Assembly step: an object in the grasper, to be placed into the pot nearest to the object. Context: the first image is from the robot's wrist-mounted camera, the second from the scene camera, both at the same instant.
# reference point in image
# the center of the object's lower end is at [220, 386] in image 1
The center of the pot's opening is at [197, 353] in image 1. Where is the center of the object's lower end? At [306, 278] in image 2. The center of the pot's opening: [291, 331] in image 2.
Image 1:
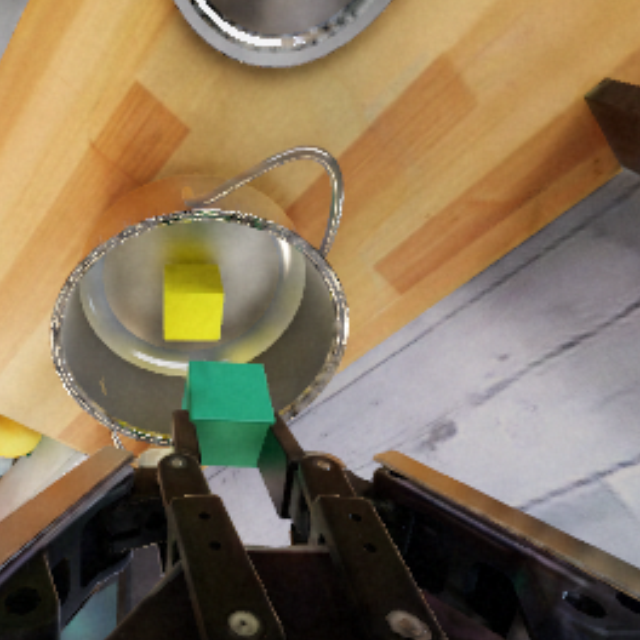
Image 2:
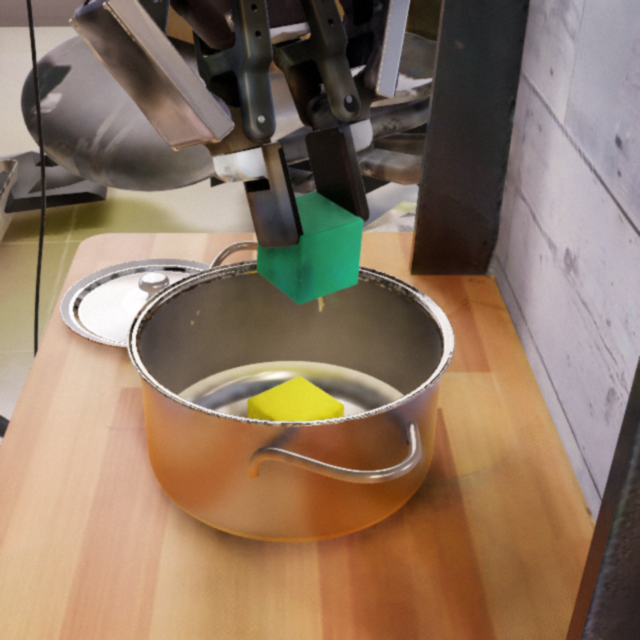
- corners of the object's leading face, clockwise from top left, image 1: [188, 358], [263, 362], [248, 410], [181, 407]
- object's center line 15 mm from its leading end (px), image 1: [223, 414]
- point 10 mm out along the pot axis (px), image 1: [199, 368]
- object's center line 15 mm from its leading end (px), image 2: [308, 245]
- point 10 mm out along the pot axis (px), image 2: [291, 309]
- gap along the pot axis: 21.5 mm
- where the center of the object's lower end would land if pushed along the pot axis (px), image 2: [306, 325]
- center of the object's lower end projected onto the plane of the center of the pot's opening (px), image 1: [215, 353]
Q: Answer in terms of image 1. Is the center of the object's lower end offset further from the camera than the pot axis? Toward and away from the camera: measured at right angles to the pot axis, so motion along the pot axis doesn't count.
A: yes
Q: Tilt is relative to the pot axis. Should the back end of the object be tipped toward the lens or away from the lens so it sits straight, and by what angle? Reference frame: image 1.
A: Toward the lens, 4°
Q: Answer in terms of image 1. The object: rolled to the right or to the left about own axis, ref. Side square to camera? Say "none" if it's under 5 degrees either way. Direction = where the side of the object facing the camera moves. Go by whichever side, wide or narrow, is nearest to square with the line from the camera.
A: right
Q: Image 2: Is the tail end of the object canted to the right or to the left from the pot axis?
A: right
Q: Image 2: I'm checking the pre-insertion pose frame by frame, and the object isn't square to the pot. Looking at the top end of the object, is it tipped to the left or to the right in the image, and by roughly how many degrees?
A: To the right, about 2°
